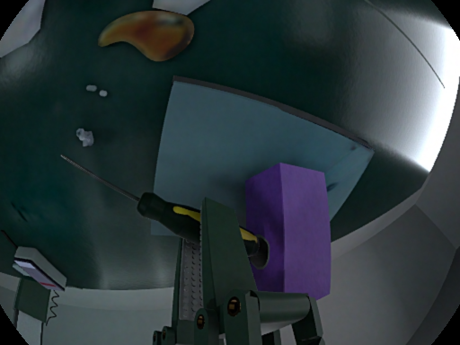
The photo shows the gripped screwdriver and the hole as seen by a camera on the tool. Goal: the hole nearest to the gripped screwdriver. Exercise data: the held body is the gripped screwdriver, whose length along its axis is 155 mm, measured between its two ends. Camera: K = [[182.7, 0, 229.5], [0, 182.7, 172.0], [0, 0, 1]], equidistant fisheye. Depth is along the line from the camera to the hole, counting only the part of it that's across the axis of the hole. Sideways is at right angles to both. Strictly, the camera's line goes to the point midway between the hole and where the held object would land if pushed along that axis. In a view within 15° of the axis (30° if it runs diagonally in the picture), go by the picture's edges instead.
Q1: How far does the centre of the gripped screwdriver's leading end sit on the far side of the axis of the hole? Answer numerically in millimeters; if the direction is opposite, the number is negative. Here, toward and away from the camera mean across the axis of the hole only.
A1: -6.6
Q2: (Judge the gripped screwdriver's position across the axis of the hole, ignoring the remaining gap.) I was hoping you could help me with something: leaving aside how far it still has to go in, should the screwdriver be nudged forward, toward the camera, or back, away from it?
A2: back
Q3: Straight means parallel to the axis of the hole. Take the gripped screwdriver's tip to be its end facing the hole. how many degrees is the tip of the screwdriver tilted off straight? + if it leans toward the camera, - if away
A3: -8°
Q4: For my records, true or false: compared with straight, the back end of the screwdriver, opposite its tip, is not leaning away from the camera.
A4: True
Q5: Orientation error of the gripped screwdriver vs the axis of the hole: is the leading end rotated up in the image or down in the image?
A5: down
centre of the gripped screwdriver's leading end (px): [254, 247]
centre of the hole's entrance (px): [258, 252]
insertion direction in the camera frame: [0.91, 0.13, 0.40]
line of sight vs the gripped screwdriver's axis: 52°
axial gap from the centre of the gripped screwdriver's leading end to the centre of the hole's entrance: 7.6 mm
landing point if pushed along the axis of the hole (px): [262, 246]
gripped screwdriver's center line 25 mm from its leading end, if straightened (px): [226, 249]
